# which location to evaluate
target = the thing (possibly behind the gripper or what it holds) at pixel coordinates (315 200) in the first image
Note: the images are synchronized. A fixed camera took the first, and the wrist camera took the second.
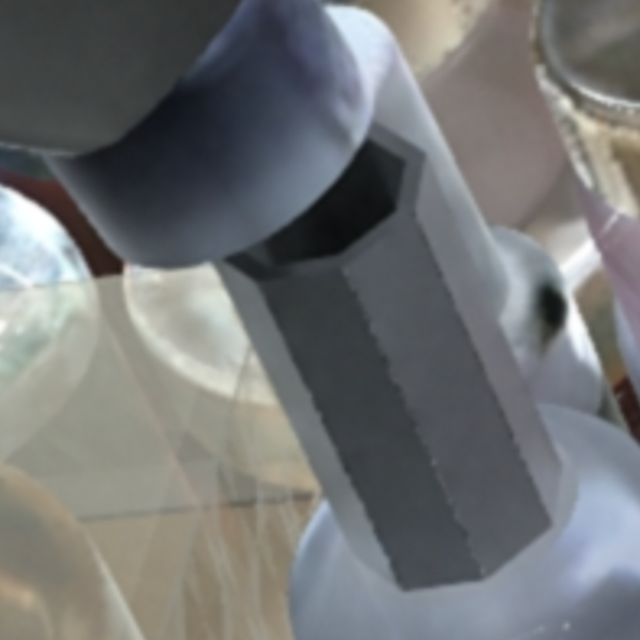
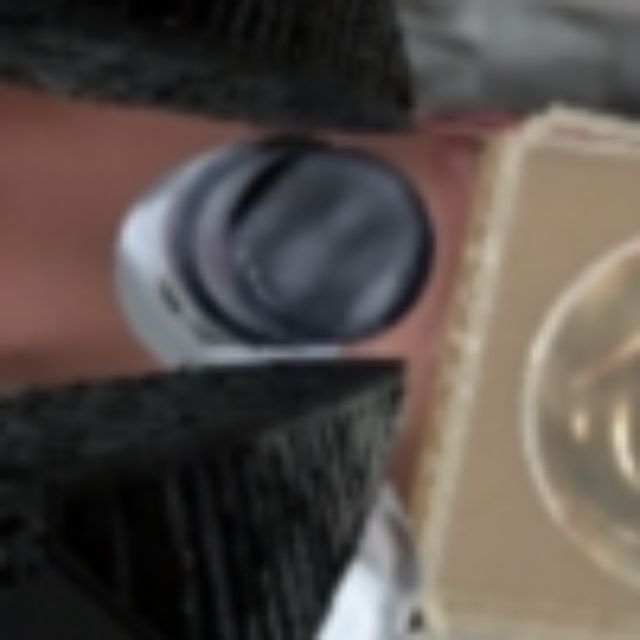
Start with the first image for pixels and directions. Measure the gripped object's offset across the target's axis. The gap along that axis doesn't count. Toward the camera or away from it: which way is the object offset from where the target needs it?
Toward
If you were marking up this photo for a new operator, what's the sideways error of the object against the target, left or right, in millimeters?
Left, 3.6 mm
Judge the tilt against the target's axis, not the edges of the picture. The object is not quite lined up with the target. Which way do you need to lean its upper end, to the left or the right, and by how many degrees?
To the right, 9°
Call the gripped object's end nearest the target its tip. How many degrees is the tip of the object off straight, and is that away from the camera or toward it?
3°, toward the camera
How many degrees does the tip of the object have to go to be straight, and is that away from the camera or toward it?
3°, away from the camera
